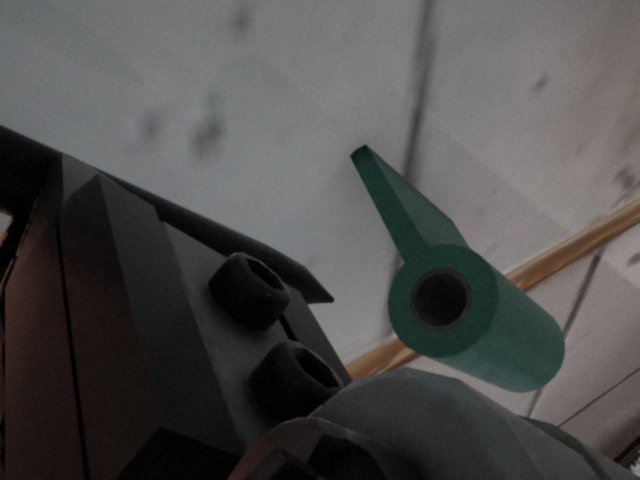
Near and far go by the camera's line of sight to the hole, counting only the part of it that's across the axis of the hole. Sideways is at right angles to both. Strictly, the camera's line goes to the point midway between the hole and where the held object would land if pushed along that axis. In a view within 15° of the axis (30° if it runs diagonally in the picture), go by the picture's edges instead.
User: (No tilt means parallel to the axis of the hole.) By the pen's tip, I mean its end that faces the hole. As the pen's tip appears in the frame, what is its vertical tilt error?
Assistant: Tip tilted up

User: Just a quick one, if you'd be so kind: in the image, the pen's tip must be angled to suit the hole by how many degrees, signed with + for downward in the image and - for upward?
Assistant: +2°

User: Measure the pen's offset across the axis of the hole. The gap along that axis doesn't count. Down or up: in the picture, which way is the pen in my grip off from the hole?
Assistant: down

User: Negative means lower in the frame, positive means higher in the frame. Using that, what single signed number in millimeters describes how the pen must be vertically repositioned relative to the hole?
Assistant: +10.4 mm

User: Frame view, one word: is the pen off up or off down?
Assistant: down

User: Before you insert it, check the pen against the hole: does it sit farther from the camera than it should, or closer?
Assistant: Farther

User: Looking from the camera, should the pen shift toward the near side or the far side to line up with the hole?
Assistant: Near side
